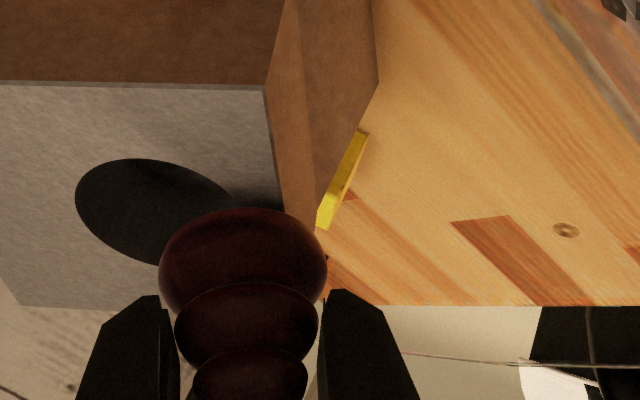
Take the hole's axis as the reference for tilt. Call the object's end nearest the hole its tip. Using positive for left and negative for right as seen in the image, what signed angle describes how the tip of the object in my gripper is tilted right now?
13°
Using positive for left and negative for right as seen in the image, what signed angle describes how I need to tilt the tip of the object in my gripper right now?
-13°
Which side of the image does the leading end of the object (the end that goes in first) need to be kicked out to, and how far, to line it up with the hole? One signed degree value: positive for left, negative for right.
-13°
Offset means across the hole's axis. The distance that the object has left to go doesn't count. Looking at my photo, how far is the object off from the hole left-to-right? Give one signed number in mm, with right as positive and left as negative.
+17.7 mm
